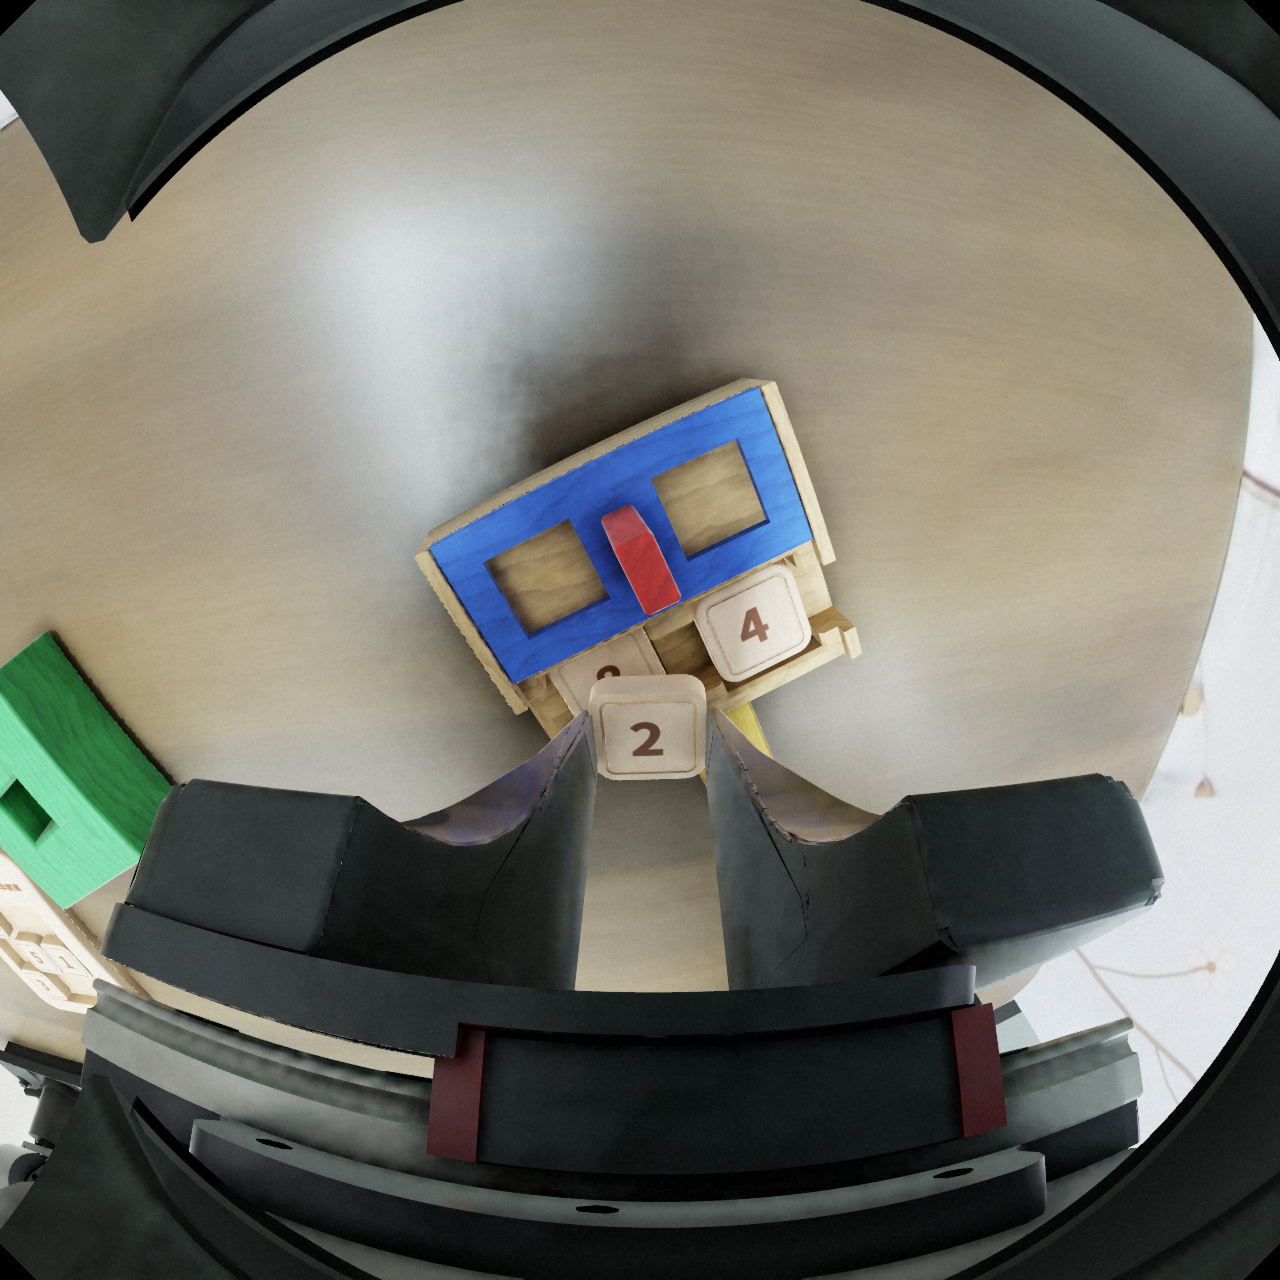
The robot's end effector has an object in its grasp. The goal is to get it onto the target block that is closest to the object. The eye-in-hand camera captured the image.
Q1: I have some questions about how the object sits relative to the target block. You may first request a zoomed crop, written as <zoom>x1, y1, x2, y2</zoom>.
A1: <zoom>440, 510, 760, 830</zoom>
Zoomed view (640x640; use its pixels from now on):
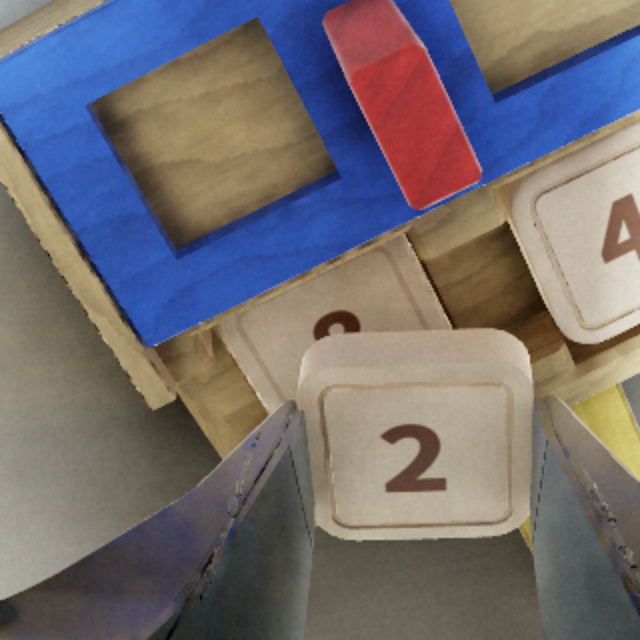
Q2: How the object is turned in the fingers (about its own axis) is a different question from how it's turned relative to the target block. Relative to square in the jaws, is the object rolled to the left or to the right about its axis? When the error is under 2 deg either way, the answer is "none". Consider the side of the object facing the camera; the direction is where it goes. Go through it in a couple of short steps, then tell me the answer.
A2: Across its leading end, its midline runs from (308,423) to (529,416)
Square in the fingers, that would run from (308,421) to (529,418)
So it's rolled about 1° to the left
So: none
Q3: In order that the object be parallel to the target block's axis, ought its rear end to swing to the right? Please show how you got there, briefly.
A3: Leading end at (418,420)
10 mm back along its center line: (418,471)
If it were straight, that would be at (433,465)
The difference has a component of 16.9 px to the left
At about 8.36 px/mm, that's 16.9 / 8.36 = 2.0 mm
Its rear end leans asin(2.0 / 10) = 12° that way, so its leading end points to the right
So: Yes
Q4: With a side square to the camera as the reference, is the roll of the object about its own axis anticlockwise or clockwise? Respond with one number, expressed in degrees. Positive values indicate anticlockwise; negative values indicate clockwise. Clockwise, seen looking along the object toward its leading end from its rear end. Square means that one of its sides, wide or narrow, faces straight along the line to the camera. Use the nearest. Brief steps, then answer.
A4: Across its leading end, its midline runs from (308,423) to (529,416)
Square to the camera, that would run from (308,418) to (529,421)
So it's rolled about 3° anticlockwise
So: +3
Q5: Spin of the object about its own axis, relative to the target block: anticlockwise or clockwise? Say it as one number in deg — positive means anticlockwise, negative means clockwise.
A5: -21
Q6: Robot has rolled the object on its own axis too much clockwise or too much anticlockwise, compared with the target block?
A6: clockwise
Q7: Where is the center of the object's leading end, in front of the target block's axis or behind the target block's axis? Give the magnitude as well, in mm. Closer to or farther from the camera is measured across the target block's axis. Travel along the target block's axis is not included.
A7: 4.5 mm behind
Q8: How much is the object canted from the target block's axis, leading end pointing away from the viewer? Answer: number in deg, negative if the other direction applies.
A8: -2
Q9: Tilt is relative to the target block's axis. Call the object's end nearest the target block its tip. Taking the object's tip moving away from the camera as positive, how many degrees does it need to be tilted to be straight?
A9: 2°
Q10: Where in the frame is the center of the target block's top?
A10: (342,343)
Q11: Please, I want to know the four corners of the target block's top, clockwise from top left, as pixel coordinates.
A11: (200,308), (393,213), (475,375), (297,460)
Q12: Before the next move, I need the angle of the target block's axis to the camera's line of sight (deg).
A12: 30
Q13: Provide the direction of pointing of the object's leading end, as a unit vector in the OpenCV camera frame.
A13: [0.02, -0.51, 0.86]
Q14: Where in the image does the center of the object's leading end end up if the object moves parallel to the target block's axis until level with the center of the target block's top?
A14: (397,356)
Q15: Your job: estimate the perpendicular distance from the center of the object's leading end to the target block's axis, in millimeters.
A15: 8.1
